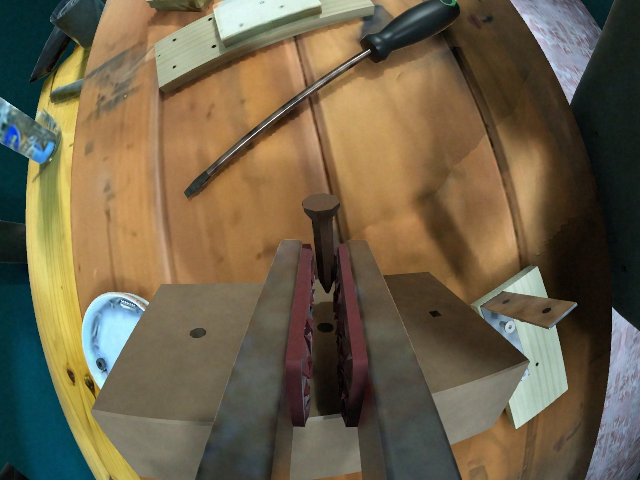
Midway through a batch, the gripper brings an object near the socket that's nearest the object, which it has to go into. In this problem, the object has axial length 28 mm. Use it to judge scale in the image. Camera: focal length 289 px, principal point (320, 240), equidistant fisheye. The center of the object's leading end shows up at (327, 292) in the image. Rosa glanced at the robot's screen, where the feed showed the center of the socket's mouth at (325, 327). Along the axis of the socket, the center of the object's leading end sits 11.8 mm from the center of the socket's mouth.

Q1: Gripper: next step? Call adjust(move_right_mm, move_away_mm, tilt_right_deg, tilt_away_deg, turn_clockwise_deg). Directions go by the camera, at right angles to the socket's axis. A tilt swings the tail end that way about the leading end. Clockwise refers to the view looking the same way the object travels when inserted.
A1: adjust(0.0, 0.0, 5, 17, 0)
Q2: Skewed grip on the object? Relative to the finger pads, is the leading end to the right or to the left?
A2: Right
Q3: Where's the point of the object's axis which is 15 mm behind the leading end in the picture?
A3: (324, 248)
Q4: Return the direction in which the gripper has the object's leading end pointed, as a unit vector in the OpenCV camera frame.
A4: [0.07, 0.81, 0.58]
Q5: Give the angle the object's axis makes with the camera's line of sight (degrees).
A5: 44
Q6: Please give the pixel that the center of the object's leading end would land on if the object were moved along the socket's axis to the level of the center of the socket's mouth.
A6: (325, 327)
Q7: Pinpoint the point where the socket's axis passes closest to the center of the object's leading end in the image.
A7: (327, 292)
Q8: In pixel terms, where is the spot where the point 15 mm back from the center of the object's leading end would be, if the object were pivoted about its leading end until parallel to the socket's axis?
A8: (330, 240)
